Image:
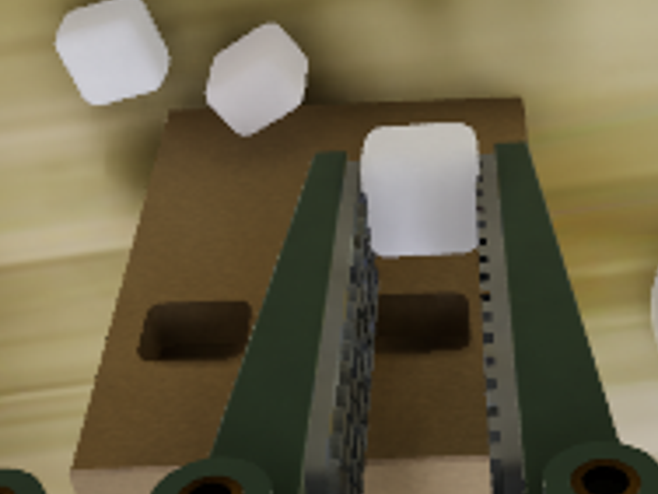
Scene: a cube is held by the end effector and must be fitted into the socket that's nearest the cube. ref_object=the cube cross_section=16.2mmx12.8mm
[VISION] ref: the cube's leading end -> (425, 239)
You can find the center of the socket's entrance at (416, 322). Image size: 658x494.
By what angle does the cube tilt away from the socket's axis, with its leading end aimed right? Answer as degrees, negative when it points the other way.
1
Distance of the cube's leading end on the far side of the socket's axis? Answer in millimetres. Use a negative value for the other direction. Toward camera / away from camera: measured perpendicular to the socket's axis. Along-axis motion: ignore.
-7
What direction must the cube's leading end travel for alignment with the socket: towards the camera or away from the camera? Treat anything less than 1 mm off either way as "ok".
away
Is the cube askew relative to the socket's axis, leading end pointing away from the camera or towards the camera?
towards
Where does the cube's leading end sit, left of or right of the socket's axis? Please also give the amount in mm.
right, 2 mm
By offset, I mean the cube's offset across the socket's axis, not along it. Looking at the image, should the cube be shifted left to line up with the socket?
Yes
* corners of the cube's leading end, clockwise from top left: (373, 221), (478, 216), (481, 258), (369, 264)
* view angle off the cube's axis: 60°
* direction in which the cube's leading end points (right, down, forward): [0.07, 0.86, 0.50]
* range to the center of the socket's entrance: 19.8 cm
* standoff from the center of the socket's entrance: 23 mm
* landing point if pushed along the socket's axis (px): (431, 350)
